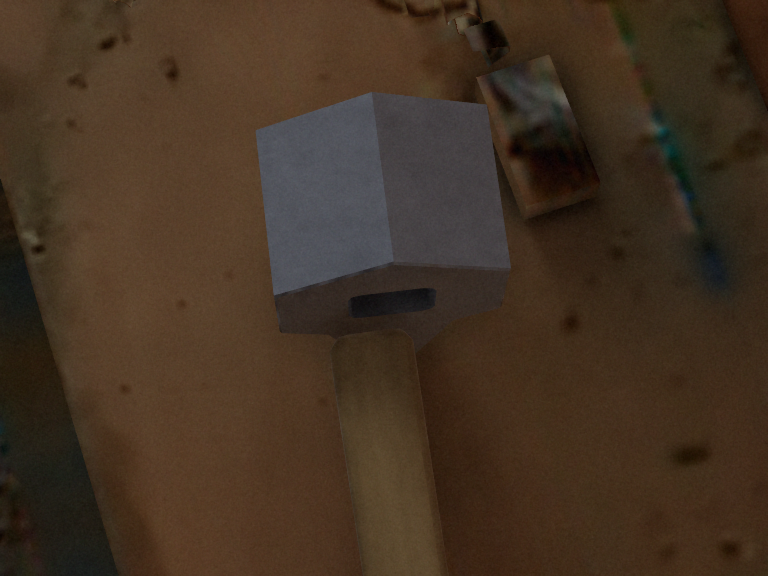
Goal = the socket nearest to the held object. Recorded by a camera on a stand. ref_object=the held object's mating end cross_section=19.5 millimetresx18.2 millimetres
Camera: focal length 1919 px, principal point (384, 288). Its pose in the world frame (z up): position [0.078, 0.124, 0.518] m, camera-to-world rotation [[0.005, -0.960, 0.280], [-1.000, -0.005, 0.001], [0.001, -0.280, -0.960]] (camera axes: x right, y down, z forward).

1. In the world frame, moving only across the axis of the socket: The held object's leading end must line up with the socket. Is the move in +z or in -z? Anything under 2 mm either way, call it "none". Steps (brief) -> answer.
Move right ≈ 6.3 mm, along [0.13, -0.99, 0.03]
Move away from the camera ≈ -0.4 mm, along [0.00, -0.03, -1.00]
z: 6.3 × 0.03 + -0.4 × -1.0 = 0.6 mm
Answer: none

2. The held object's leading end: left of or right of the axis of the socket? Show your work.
Leading end at (370, 343), socket at (392, 303)
Gap along the axis ≈ 8.9 mm
Pushed straight in, it lands at (365, 307)
Its miss has a component of 26.7 px left
Scale that way ≈ 4.25 px/mm
Offset = 26.7 / 4.25 = 6.3 mm
Answer: left

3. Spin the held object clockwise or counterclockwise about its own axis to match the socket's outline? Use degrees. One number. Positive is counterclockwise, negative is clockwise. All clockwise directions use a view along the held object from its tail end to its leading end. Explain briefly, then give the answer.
Across its leading end, its midline runs from (332, 348) to (408, 338)
Matched to the socket, that would run from (332, 348) to (408, 338)
So it's rolled about 0°
Answer: 0

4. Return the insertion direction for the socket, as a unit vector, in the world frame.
[0.99, 0.13, 0.00]

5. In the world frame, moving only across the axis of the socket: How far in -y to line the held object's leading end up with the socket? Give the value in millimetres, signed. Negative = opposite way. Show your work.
Move right ≈ 6.3 mm, along [0.13, -0.99, 0.03]
Move away from the camera ≈ -0.4 mm, along [0.00, -0.03, -1.00]
y: 6.3 × -0.99 + -0.4 × -0.03 = -6.2 mm
Answer: 6.2

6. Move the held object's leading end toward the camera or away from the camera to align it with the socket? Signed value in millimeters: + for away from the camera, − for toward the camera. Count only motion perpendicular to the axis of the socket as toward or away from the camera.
-0.4

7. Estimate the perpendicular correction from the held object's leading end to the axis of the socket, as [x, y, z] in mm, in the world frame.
[0.8, -6.2, 0.6]

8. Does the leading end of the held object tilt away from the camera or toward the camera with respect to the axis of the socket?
away

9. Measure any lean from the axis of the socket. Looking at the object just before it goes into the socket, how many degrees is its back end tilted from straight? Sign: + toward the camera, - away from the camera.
+7°

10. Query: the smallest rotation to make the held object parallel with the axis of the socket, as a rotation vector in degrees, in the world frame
[1, -7, -1]

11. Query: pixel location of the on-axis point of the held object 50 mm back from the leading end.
(401, 549)

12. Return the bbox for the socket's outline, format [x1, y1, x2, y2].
[347, 286, 437, 319]

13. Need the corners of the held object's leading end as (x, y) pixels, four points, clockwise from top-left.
(331, 335), (408, 324), (407, 350), (333, 361)

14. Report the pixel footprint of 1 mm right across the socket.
4.3

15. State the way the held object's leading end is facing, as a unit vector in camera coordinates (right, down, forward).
[-0.14, -0.91, 0.39]

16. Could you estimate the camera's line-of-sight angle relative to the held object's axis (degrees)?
69°

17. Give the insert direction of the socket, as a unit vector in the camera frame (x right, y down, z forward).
[-0.12, -0.95, 0.28]

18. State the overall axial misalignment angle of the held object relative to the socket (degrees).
7°
